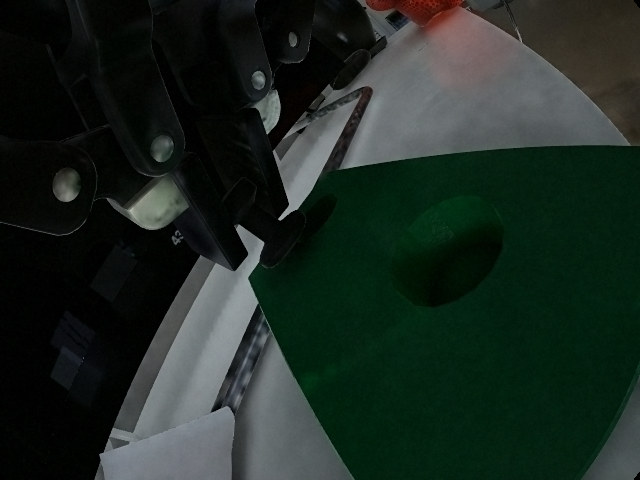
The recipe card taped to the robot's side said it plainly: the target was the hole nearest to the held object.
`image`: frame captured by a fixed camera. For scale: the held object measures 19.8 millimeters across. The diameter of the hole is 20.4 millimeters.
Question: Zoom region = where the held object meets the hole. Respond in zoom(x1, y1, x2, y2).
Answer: zoom(200, 120, 430, 350)
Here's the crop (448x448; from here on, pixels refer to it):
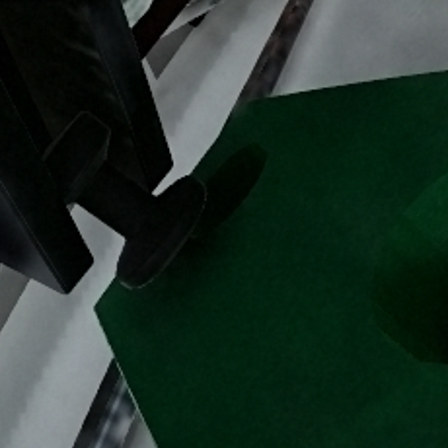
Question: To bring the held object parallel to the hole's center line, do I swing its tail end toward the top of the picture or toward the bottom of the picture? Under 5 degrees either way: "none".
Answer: none
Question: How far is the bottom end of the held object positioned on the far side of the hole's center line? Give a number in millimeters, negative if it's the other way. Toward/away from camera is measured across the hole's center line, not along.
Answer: -6.8
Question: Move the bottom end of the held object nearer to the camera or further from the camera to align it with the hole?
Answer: Further
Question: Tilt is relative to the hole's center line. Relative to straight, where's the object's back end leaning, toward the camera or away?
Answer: It's leaning away from the camera.
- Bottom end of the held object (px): (167, 237)
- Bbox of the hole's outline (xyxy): [185, 141, 267, 238]
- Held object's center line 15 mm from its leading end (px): (89, 180)
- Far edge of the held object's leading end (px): (158, 224)
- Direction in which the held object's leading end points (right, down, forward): [0.75, 0.56, 0.35]
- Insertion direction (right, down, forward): [0.72, 0.57, 0.39]
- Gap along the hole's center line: 4.9 mm
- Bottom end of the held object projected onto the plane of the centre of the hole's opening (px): (191, 254)
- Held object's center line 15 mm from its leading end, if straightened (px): (90, 179)
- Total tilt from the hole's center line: 2 degrees
